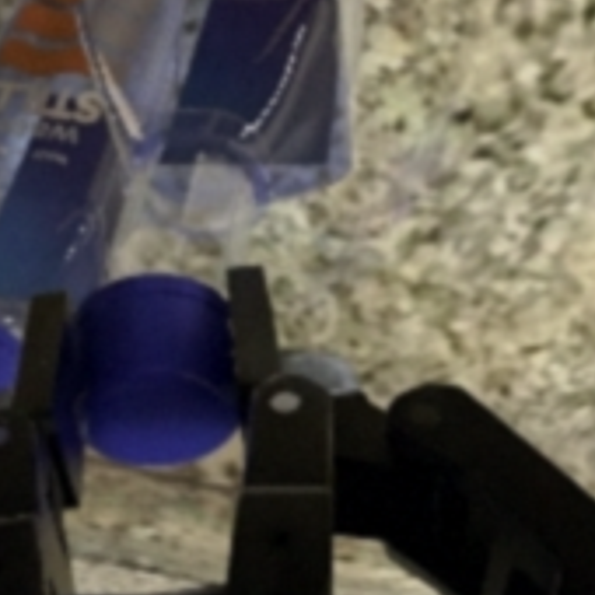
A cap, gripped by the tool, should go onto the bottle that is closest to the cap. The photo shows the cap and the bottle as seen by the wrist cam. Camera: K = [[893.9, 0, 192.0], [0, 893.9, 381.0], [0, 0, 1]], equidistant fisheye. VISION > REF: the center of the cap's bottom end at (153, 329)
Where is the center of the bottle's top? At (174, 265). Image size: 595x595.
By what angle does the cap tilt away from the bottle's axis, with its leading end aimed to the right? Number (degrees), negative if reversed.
-13
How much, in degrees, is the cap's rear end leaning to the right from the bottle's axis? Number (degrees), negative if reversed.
+13
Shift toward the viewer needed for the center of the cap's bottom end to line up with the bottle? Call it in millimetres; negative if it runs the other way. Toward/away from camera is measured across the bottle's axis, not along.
+4.4
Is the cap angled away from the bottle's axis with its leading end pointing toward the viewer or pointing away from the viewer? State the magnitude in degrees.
away, 7°
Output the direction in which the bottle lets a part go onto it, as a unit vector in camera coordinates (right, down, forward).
[0.19, -0.84, 0.51]
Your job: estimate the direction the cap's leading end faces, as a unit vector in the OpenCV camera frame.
[-0.06, -0.81, 0.58]
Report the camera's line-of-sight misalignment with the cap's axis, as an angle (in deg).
51°
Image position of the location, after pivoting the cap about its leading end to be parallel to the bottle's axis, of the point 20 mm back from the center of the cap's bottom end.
(130, 420)
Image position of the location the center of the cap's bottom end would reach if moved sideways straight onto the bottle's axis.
(161, 318)
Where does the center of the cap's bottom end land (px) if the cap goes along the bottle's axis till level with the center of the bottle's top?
(167, 277)
